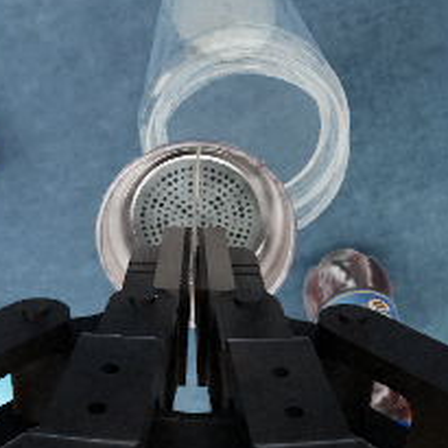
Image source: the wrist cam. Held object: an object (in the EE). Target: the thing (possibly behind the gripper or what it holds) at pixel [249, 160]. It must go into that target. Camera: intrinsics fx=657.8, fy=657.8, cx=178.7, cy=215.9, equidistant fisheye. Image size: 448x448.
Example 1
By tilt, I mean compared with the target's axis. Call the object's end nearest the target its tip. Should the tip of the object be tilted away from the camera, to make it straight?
No

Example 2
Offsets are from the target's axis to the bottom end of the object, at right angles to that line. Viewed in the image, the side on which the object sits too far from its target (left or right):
Left

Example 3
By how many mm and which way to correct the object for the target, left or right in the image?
16.4 mm right

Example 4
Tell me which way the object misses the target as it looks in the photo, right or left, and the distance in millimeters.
Left, 16.4 millimeters

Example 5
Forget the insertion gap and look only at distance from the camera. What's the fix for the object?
Move it toward the camera.
